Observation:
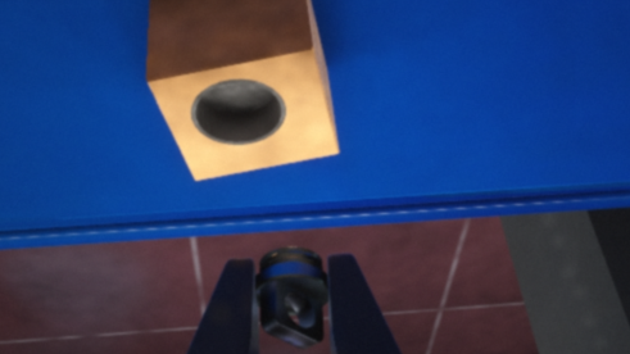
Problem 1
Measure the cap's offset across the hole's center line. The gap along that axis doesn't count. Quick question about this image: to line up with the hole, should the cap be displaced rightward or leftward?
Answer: It should be displaced leftward.

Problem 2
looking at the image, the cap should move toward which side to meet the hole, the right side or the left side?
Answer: the left side

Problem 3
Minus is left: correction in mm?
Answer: -7.4 mm

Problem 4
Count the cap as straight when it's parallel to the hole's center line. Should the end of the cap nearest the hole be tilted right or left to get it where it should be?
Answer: left

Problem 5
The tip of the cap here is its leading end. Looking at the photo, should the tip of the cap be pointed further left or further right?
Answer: It should be pointed further left.

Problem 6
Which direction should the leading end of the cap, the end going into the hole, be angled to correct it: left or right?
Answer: left

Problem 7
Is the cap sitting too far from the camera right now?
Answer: No

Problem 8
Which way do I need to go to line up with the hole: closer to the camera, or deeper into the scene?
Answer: Deeper into the scene.

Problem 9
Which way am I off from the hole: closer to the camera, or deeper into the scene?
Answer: Closer to the camera.
